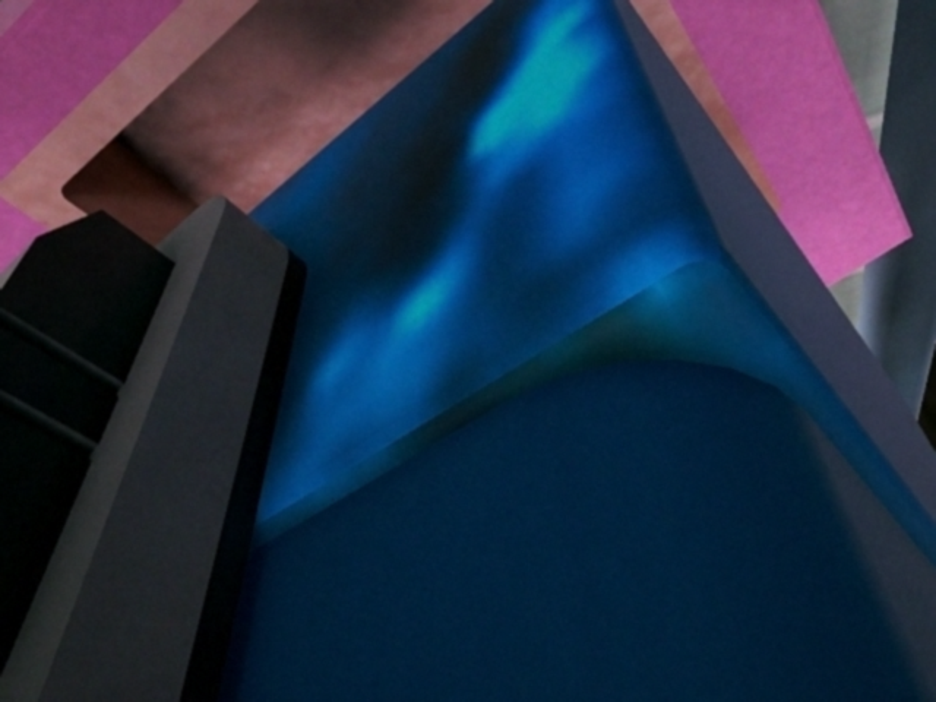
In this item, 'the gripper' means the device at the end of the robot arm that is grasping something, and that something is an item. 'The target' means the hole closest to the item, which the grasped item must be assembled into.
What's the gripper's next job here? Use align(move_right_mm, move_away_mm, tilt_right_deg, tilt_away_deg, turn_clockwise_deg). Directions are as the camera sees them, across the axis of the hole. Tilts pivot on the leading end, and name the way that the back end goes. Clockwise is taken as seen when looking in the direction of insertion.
align(-2.4, -1.8, 9, 3, 3)
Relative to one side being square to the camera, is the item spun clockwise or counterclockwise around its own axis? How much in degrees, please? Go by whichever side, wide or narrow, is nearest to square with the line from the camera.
35° counterclockwise
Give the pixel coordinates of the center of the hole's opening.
(432, 201)
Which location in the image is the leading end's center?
(504, 383)
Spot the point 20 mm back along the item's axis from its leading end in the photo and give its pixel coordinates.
(517, 543)
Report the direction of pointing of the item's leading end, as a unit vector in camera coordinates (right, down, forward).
[-0.02, -0.67, 0.74]
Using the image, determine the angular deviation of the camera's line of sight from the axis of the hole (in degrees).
34
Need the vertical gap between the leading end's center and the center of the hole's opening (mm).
34.1
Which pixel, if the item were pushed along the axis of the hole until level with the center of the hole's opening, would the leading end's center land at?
(452, 207)
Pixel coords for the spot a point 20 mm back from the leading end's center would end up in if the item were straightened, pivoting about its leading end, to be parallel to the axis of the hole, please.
(552, 543)
